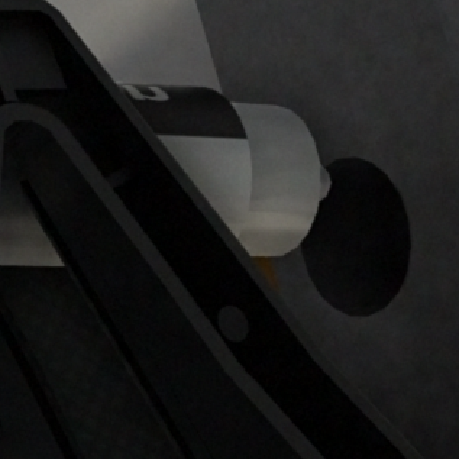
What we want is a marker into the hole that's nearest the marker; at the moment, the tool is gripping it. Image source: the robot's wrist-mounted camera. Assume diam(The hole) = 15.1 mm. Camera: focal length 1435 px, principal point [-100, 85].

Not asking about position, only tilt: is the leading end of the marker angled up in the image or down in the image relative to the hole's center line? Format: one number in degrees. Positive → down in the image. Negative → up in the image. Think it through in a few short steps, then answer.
Leading end at [325, 182]
30 mm back along its center line: [41, 171]
If it were straight, that would be at [46, 188]
The difference has a component of 17.6 px up in the image
At about 11.73 px/mm, that's 17.6 / 11.73 = 1.5 mm
Its tail end leans asin(1.5 / 30) = 3° that way, so its leading end points down in the image
=> 3
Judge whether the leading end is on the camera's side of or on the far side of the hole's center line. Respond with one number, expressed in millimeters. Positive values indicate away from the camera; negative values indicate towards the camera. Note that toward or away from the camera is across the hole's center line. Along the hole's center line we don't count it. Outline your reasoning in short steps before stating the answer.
Leading end at [325, 182], hole at [352, 236]
Gap along the axis ≈ 4.3 mm
Pushed straight in, it lands at [360, 182]
Its miss has a component of 11.6 px towards the camera
Scale that way ≈ 7.31 px/mm
Offset = 11.6 / 7.31 = 1.6 mm
=> -1.6
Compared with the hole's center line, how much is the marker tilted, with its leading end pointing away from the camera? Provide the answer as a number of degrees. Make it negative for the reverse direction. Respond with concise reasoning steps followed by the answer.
Leading end at [325, 182]
30 mm back along its center line: [41, 171]
If it were straight, that would be at [46, 188]
The difference has a component of 4.8 px away from the camera
At about 5.84 px/mm, that's 4.8 / 5.84 = 0.8 mm
Its tail end leans asin(0.8 / 30) = 2° that way, so its leading end points towards the camera
=> -2
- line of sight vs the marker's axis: 51°
